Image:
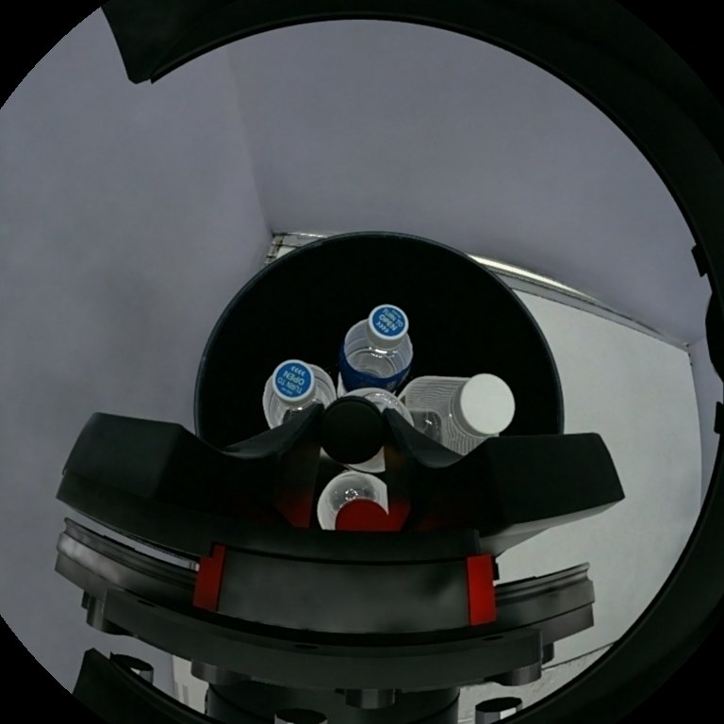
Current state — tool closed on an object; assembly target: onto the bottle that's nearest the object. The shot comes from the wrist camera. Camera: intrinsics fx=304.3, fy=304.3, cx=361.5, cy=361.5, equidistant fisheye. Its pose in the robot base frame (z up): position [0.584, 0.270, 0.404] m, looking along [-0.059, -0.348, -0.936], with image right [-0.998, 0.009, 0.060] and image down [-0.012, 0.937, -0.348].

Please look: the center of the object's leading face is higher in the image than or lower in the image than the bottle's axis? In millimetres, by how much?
10 mm lower
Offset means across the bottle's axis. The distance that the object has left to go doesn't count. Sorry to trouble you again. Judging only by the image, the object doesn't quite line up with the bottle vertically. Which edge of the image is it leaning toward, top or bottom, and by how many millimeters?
Bottom, 10 mm
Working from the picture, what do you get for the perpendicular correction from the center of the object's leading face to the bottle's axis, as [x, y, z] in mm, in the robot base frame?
[-15.4, -10.0, 0.0]
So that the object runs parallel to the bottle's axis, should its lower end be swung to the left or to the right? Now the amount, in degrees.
3° left
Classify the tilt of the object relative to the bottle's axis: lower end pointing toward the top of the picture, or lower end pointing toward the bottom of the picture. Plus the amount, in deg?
22° up
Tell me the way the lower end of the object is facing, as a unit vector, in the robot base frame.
[-0.06, -0.38, -0.92]
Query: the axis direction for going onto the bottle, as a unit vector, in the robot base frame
[0.00, 0.00, -1.00]
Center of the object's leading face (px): [352, 427]
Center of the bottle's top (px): [379, 414]
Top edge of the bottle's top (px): [379, 392]
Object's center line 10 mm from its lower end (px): [351, 432]
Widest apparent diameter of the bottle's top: 46 px
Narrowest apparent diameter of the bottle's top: 44 px
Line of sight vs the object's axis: 14°
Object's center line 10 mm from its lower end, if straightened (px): [353, 423]
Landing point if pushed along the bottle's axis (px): [351, 432]
